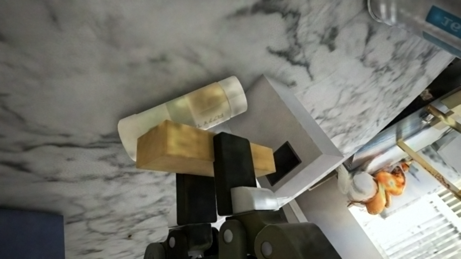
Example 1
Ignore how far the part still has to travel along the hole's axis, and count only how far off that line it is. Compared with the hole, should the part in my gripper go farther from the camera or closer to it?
It should go farther from the camera.
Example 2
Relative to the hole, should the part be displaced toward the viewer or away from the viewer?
Away from the viewer
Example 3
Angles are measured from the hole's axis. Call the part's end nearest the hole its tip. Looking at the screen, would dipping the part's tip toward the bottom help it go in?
No
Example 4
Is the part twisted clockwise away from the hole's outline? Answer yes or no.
Yes
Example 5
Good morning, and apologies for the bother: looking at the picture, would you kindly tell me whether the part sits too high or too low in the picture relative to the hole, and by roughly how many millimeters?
Too low, by 1.8 mm
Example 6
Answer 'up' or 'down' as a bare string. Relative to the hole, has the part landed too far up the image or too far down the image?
down
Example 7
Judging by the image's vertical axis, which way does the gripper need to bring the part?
Up
